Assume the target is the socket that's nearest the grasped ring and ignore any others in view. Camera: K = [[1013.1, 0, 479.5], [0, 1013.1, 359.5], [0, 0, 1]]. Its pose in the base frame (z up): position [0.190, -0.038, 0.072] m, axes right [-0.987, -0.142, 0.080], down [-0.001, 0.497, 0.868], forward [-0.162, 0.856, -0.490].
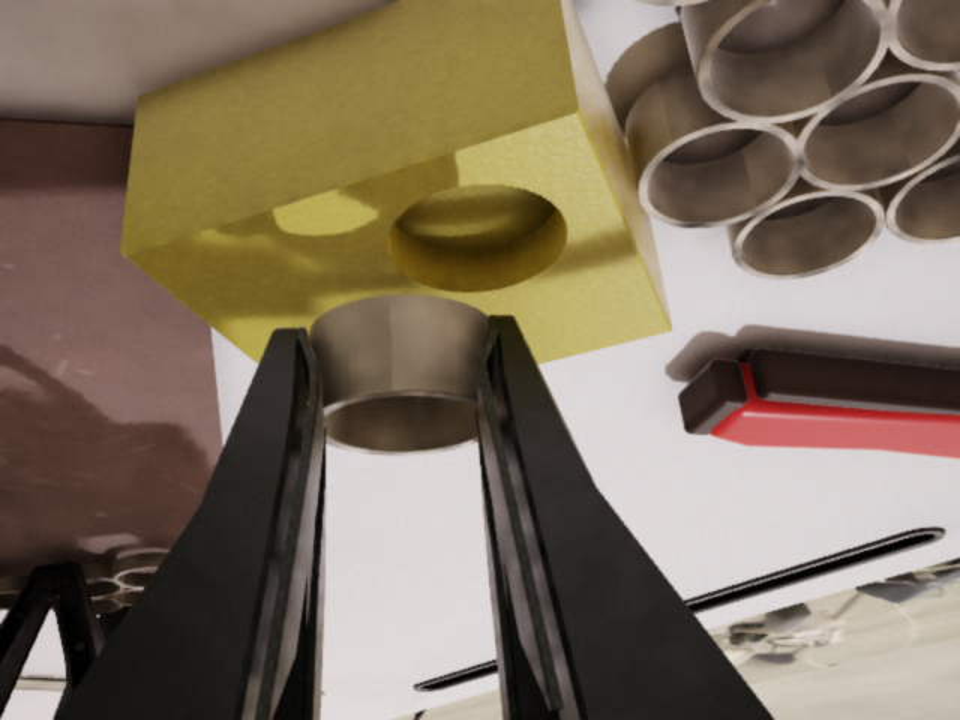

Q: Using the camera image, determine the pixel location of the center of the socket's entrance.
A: (477, 242)
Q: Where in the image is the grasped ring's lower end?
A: (403, 336)
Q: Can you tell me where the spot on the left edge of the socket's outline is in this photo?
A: (387, 248)
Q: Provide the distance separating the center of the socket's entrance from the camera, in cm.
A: 14.8 cm
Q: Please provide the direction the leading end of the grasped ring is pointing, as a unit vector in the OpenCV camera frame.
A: [-0.05, -0.92, 0.39]
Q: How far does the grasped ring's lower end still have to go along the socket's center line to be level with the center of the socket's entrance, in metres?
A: 0.0149 m
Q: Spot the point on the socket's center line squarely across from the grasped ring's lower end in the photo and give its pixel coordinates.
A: (486, 330)
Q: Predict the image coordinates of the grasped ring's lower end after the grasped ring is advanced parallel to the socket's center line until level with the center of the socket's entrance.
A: (398, 247)
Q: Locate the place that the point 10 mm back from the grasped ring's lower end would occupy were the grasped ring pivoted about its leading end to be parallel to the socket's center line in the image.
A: (406, 400)
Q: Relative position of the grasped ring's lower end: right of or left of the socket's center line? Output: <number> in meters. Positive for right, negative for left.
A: -0.0114
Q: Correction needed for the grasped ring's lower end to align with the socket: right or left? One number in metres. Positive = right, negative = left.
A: 0.0114
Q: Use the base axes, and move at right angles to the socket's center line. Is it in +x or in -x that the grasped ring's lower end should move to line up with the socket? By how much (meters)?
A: 0.0113 m -x
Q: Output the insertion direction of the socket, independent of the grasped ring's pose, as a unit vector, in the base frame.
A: [0.00, 0.00, -1.00]
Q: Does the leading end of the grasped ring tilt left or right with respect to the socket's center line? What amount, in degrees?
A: 2° right
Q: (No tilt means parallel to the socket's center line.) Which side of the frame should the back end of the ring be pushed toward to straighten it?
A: Right
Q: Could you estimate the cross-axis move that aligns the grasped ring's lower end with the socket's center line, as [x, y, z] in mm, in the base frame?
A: [-11.3, -1.7, 0.0]
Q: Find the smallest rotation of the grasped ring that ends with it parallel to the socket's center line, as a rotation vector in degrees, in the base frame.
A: [7, -1, 0]
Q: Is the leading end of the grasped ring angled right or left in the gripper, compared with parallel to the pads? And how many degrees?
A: 0°
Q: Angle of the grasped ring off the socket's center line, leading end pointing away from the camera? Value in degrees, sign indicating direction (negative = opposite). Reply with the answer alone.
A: -6
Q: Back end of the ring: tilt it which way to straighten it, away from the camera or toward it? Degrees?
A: Toward the camera, 6°
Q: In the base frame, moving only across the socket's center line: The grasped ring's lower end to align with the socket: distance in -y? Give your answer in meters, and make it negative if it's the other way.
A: 0.0017
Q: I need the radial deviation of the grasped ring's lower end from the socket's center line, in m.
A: 0.0114
